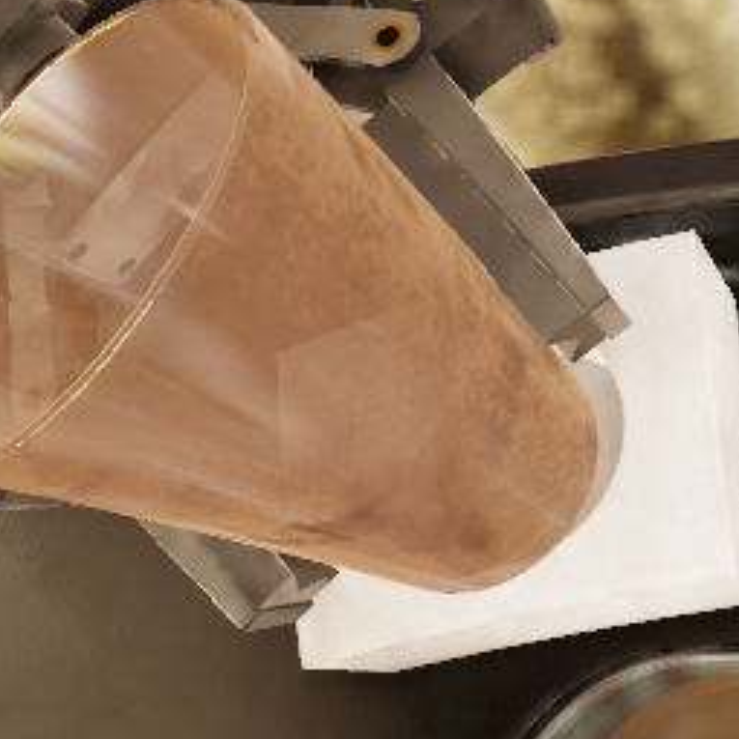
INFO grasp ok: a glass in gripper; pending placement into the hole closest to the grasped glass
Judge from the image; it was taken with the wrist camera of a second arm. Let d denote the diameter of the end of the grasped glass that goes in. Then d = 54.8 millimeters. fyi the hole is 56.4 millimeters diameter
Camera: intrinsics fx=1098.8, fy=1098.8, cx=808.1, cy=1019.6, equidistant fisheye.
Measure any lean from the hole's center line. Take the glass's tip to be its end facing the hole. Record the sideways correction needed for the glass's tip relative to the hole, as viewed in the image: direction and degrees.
Left, 5°
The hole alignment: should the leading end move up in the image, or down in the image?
up
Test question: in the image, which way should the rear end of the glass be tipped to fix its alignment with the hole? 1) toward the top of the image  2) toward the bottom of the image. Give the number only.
2
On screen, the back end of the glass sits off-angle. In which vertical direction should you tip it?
Down
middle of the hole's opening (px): (498, 440)
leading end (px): (482, 471)
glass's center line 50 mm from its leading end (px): (331, 377)
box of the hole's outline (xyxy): [383, 320, 624, 567]
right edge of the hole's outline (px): (625, 426)
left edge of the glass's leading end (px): (374, 491)
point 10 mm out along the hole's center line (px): (478, 430)
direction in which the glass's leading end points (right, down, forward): [0.22, -0.13, 0.97]
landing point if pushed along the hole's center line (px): (521, 490)
